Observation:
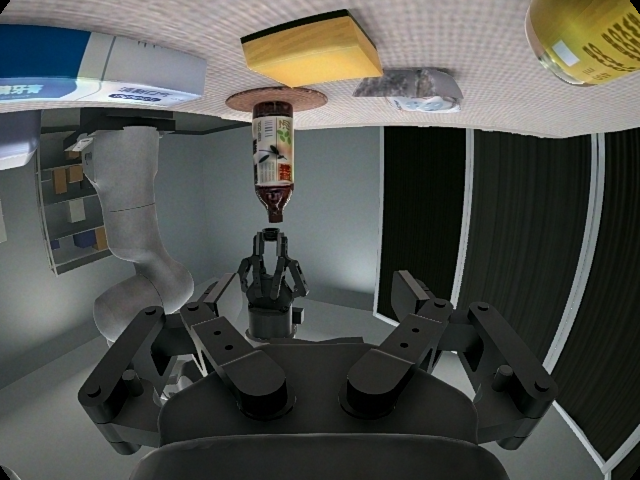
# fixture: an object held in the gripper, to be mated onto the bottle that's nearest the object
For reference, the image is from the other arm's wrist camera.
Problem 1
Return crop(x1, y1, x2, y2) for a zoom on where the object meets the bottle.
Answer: crop(210, 160, 310, 260)
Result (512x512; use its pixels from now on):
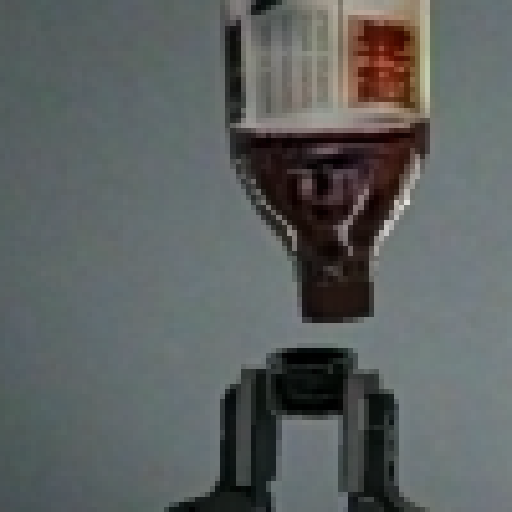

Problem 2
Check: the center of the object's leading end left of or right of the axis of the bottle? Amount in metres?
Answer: 0.0087 m left

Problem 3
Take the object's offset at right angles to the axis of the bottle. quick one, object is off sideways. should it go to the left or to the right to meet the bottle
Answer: to the right

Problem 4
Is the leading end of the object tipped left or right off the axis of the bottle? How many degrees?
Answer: 1° right

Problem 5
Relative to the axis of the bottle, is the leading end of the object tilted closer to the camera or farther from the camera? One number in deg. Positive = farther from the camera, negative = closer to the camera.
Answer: 1
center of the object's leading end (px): (311, 356)
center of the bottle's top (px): (336, 315)
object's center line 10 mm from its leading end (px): (312, 386)
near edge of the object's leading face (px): (311, 366)
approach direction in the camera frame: [-0.01, -0.96, -0.27]
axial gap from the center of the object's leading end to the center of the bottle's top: 0.0143 m
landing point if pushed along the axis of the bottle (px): (308, 312)
